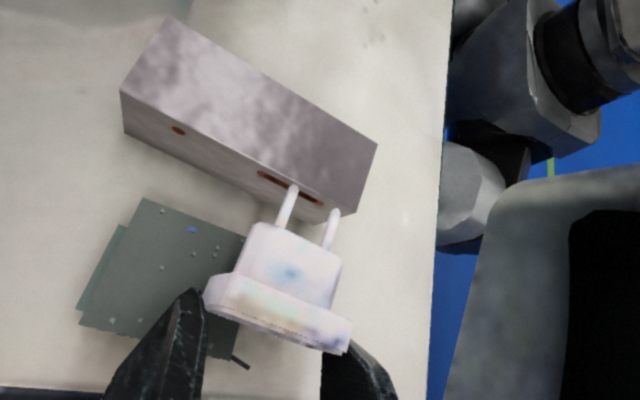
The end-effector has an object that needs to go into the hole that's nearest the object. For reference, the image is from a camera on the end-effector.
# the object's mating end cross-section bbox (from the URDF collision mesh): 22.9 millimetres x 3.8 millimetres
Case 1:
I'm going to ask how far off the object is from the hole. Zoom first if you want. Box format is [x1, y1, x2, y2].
[220, 160, 440, 380]
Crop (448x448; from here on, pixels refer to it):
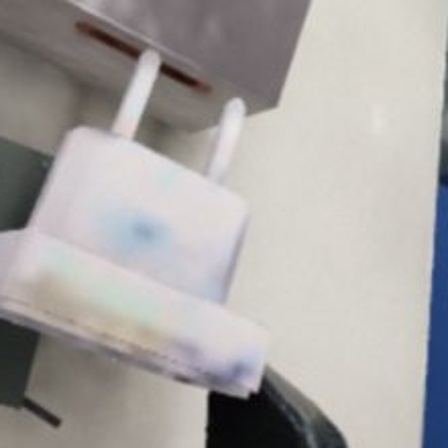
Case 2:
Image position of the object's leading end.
[196, 76]
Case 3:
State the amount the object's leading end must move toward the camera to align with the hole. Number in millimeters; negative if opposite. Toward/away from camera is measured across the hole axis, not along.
-6
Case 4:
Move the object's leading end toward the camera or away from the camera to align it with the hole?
away
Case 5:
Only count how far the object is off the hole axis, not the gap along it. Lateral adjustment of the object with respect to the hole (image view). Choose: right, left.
Left
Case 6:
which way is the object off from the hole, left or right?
right
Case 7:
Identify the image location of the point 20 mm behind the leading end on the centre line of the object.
[161, 178]
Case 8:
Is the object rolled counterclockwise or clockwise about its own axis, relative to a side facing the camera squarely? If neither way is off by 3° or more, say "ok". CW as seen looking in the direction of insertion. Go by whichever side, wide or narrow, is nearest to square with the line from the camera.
clockwise
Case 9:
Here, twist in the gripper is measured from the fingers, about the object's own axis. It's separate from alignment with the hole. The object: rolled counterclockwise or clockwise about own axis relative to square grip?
clockwise
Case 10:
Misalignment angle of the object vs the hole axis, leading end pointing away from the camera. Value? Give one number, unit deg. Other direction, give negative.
4
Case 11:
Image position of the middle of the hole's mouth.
[144, 58]
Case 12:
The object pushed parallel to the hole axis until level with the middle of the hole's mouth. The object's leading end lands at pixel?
[200, 67]
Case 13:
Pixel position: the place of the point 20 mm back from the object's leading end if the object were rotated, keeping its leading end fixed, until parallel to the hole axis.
[158, 179]
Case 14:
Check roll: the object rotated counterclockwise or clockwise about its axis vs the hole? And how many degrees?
4° clockwise
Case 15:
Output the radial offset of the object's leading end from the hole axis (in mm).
12
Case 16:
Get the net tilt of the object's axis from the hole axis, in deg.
4
